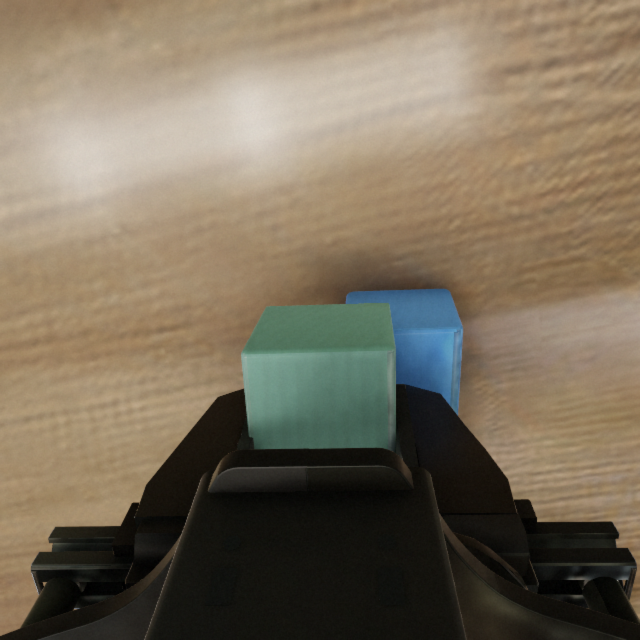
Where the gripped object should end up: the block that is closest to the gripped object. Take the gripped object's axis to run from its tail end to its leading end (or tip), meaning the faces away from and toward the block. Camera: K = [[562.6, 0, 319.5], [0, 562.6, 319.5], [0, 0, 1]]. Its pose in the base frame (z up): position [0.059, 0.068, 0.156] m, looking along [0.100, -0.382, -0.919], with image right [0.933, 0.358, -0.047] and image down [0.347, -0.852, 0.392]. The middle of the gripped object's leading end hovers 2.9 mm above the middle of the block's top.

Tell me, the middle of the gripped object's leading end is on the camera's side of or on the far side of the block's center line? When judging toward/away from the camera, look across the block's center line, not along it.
camera's side
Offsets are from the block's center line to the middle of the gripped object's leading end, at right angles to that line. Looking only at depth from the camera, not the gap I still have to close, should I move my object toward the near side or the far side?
Toward the far side.
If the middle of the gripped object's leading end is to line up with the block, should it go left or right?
right
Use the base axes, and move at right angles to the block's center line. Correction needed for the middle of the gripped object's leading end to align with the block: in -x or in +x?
+x
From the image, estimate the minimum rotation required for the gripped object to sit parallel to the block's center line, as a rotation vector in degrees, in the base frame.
[4, 1, 0]
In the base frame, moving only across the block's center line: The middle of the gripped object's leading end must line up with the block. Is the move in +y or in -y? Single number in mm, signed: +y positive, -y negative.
+1
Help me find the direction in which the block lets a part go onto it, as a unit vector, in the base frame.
[0.00, 0.00, -1.00]
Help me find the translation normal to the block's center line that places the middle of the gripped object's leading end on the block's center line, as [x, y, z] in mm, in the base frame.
[19.6, 1.0, 0.0]
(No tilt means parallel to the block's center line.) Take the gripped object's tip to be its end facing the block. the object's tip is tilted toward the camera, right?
no
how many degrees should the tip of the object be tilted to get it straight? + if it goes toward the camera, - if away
+4°
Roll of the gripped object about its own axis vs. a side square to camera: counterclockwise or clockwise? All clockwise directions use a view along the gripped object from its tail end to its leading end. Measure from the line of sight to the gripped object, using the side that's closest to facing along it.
counterclockwise
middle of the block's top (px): (401, 432)
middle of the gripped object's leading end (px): (331, 417)
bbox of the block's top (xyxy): [342, 328, 464, 521]
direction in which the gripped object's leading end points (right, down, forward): [0.04, -0.32, 0.95]
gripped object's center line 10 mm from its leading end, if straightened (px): (330, 440)
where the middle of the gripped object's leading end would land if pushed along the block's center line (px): (331, 411)
